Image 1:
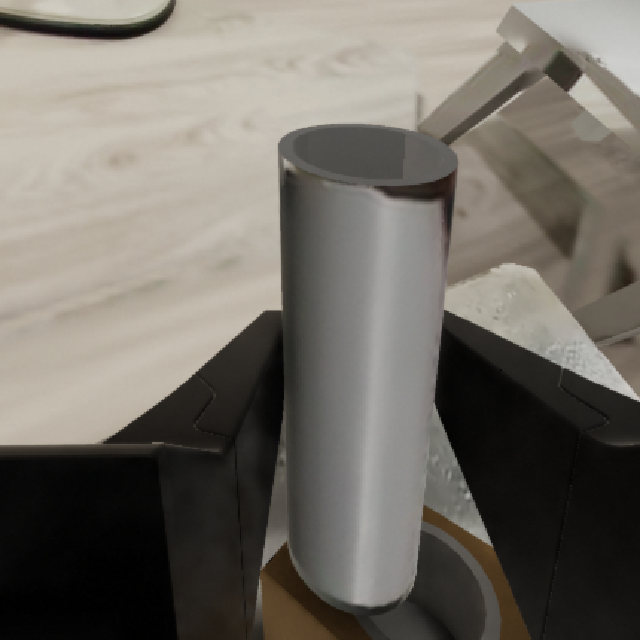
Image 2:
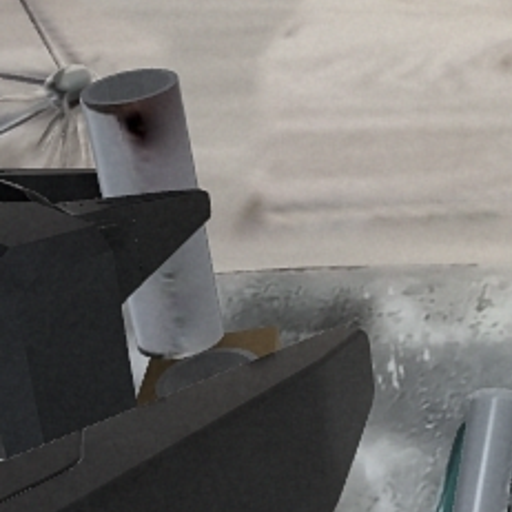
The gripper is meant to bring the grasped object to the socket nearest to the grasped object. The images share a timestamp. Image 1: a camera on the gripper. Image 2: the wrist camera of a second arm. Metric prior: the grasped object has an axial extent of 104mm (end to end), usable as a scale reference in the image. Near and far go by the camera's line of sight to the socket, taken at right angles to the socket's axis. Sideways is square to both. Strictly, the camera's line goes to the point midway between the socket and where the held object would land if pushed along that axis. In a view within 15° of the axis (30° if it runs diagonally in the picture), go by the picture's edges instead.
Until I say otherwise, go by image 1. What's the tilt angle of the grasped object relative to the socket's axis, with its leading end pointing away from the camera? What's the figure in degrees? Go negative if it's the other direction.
0
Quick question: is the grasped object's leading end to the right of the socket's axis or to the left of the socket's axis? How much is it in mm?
left, 16.5 mm
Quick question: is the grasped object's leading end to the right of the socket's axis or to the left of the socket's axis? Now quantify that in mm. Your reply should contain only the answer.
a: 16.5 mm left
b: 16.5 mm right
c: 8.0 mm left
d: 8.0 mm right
a
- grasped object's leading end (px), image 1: (349, 549)
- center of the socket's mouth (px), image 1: (415, 584)
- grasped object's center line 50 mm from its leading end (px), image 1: (355, 385)
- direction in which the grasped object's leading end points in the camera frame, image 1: [0.02, 0.94, 0.33]
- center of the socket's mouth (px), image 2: (208, 375)
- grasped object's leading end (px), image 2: (181, 338)
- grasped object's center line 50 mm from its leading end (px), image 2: (157, 222)
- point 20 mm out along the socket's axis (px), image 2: (200, 330)
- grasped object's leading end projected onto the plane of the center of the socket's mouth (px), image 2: (185, 360)
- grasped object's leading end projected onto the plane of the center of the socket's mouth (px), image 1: (348, 577)
